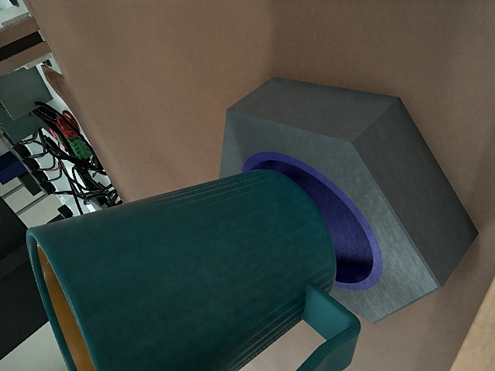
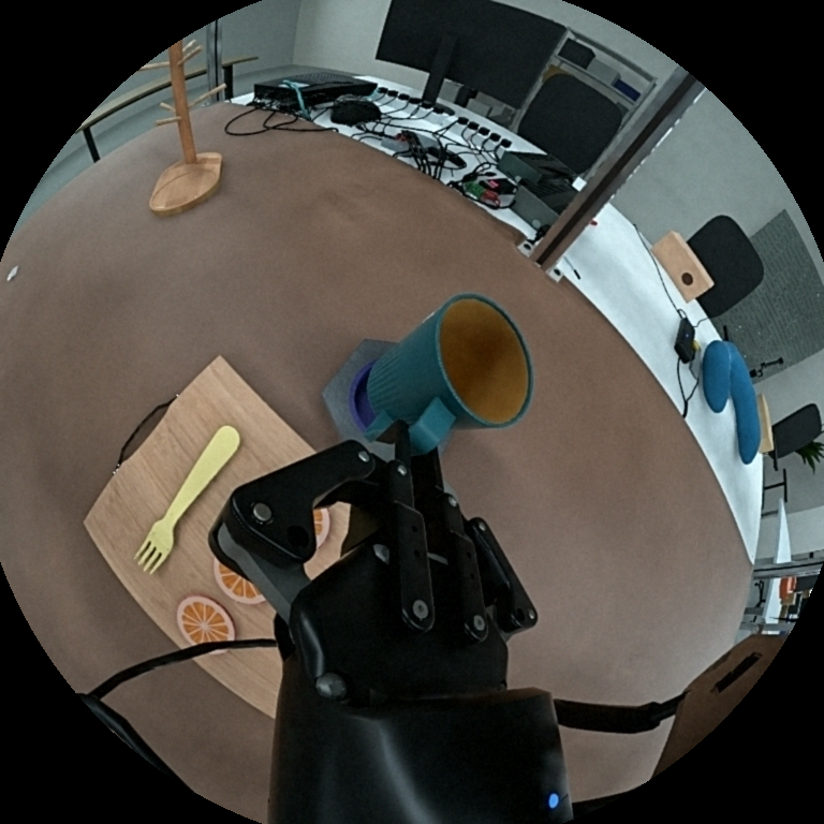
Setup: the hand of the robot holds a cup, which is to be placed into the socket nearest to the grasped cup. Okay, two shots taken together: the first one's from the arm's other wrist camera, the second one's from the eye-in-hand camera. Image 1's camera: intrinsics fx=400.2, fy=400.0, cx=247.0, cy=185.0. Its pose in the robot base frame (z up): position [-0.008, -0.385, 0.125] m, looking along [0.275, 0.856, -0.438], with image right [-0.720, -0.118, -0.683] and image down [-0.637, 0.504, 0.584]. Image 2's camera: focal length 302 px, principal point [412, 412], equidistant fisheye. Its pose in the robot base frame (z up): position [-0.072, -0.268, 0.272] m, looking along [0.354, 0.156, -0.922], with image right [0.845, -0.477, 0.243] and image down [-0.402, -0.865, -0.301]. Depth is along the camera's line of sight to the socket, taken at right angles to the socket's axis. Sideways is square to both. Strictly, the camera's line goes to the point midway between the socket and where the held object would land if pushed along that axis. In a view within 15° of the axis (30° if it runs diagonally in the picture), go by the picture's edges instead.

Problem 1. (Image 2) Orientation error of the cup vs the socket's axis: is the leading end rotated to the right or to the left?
left
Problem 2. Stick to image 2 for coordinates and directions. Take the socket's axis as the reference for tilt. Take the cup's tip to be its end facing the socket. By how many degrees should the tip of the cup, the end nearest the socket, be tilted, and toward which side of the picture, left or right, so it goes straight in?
19° to the right
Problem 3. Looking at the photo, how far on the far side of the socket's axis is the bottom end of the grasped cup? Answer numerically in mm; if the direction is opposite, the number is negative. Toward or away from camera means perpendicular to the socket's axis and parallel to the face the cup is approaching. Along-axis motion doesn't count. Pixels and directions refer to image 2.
2.8
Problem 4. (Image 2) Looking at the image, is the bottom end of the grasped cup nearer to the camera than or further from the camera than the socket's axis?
further
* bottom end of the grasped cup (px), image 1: [280, 238]
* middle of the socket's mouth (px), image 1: [304, 224]
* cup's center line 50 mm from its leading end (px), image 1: [189, 283]
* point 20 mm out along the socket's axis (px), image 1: [277, 251]
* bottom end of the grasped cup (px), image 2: [404, 392]
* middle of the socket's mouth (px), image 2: [397, 399]
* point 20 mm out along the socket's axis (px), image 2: [402, 391]
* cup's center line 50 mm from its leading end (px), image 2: [442, 377]
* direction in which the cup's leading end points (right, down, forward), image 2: [-0.53, 0.16, 0.83]
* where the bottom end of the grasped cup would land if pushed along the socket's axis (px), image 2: [401, 398]
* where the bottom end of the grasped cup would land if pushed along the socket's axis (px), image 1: [299, 220]
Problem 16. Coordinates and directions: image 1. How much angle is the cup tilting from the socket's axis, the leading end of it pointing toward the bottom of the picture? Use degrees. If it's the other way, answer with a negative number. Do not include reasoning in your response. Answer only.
15
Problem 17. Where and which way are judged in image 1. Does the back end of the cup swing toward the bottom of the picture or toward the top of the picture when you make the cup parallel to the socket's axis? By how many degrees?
down, 15 degrees
